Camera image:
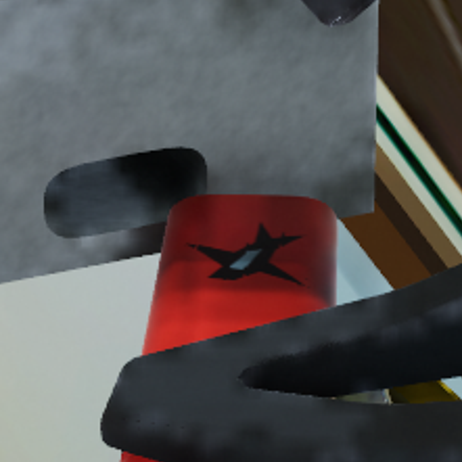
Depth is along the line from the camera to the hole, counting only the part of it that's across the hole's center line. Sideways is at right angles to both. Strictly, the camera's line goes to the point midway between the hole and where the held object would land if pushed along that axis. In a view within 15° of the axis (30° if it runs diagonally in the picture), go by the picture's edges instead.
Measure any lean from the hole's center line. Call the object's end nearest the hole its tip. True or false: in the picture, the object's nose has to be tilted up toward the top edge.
False
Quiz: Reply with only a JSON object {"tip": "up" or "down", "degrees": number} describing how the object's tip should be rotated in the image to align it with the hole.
{"tip": "down", "degrees": 21}
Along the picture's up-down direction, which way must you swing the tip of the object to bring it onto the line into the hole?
Downward
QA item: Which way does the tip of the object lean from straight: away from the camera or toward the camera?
The tip leans 19° away from the camera.
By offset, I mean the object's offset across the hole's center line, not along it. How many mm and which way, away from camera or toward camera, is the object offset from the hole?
15.2 mm away from the camera.
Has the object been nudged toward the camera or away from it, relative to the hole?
Away from it
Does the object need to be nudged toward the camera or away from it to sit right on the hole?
Toward it
